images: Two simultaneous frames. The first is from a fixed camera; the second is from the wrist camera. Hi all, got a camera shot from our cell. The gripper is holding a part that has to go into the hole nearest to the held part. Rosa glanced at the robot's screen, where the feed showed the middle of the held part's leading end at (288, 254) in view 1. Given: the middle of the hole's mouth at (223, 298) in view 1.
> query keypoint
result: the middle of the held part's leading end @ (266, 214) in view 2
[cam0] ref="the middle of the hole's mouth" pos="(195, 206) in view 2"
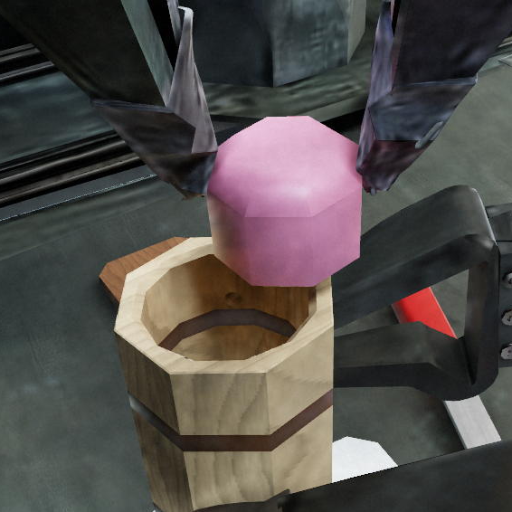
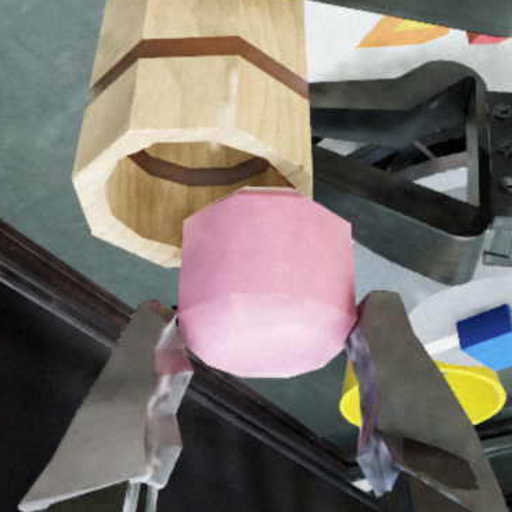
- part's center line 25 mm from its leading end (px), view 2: (265, 357)
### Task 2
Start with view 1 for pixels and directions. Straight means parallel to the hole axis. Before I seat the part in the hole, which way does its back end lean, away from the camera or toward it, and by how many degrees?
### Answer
Toward the camera, by 5.8 degrees.
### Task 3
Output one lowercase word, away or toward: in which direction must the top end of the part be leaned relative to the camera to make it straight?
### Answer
away
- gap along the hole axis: 6.3 mm
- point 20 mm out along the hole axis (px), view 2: (189, 304)
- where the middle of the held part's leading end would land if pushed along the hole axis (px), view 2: (265, 185)
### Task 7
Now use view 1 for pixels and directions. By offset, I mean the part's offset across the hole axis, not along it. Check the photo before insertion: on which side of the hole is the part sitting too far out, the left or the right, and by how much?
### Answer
The right, 13.3 mm
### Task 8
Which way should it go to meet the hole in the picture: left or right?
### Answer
Left
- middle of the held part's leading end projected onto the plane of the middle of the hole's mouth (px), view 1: (289, 279)
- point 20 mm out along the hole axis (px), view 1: (215, 213)
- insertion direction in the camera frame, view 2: [0.01, -0.75, 0.66]
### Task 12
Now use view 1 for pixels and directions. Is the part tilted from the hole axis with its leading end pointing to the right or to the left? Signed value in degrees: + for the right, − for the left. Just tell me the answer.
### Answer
1.2
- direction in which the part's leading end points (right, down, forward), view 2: [0.02, -0.82, 0.58]
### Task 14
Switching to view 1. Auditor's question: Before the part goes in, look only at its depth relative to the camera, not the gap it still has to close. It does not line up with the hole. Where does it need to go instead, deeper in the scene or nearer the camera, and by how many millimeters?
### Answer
Nearer the camera, 4.6 mm
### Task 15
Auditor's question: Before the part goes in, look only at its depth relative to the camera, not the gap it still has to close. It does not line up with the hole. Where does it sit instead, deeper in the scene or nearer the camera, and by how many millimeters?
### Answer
Deeper in the scene, 4.6 mm
